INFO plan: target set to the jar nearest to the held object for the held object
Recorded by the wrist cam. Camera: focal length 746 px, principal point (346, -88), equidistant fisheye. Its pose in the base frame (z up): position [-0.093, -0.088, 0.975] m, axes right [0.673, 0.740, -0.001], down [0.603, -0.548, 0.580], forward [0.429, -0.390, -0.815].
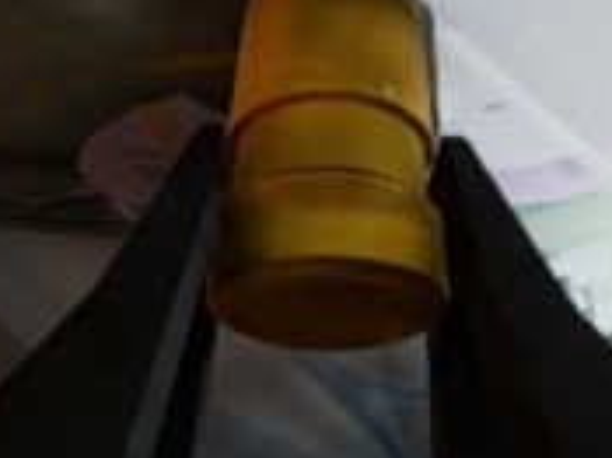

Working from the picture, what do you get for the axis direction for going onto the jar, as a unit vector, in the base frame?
[0.00, 0.00, -1.00]
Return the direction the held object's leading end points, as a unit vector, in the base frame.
[0.00, 0.00, -1.00]
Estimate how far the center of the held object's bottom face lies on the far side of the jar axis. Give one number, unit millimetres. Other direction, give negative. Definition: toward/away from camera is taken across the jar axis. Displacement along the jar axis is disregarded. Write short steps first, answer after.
Leading end at (328, 233), jar at (329, 221)
Gap along the axis ≈ 0.5 mm
Pushed straight on, it lands at (328, 230)
Its miss has a component of 8.7 px farther from the camera
Scale that way ≈ 3.96 px/mm
Offset = 8.7 / 3.96 = 2.2 mm
=> 2.2
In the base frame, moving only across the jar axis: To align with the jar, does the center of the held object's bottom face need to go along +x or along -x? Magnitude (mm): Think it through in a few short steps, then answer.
Move right ≈ 0.1 mm, along [0.69, 0.72, 0.00]
Move farther from the camera ≈ -2.2 mm, along [0.72, -0.69, 0.00]
x: 0.1 × 0.69 + -2.2 × 0.72 = -1.5 mm
=> -x, 1.5 mm
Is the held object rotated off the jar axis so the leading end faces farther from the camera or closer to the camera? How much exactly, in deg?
0°
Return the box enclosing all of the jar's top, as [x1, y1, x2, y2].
[230, 166, 428, 265]
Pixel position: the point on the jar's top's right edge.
(429, 221)
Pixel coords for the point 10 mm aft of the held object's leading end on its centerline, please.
(327, 304)
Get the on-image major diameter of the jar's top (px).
198 px
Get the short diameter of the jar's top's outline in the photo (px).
99 px
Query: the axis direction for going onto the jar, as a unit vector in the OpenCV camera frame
[0.00, -0.58, 0.81]
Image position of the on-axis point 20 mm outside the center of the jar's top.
(326, 371)
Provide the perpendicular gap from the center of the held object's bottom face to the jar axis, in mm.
2.2 mm
